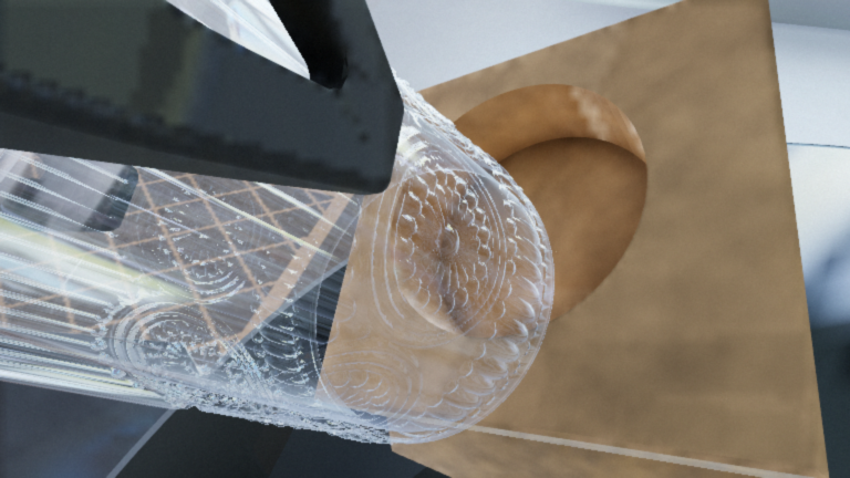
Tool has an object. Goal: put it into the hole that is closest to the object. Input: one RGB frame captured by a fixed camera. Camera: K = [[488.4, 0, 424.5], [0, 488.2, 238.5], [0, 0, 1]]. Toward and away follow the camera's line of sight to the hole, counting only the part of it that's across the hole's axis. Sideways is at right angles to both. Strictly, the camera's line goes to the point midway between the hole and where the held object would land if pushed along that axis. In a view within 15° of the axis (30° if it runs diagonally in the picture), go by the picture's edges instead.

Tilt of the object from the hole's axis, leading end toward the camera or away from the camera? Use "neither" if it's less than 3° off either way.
Away
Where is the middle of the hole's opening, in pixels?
[498, 200]
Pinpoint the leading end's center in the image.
[416, 290]
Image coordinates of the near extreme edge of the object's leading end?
[520, 384]
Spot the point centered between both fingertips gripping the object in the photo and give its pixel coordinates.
[228, 181]
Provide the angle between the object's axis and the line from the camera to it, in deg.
37°
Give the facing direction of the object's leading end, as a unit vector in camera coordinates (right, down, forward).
[0.53, 0.35, 0.77]
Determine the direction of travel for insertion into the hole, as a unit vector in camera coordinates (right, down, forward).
[0.57, 0.40, 0.72]
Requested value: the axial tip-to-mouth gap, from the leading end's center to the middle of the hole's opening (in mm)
8 mm
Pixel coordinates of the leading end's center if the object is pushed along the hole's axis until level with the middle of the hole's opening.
[432, 298]
